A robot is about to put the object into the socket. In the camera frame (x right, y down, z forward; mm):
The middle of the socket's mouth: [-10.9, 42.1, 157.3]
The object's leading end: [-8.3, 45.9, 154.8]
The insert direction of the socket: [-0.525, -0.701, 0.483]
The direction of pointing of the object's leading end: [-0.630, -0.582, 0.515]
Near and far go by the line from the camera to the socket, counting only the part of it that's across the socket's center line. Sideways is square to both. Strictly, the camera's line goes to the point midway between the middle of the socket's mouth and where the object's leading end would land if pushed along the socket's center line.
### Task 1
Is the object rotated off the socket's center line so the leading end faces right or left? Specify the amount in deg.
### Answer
Left, 8.2 deg
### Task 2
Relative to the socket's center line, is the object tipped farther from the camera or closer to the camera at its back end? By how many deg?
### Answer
Closer, 4.5 deg
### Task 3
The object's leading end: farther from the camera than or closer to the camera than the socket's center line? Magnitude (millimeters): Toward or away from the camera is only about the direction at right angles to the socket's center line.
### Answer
Farther, 0.1 mm
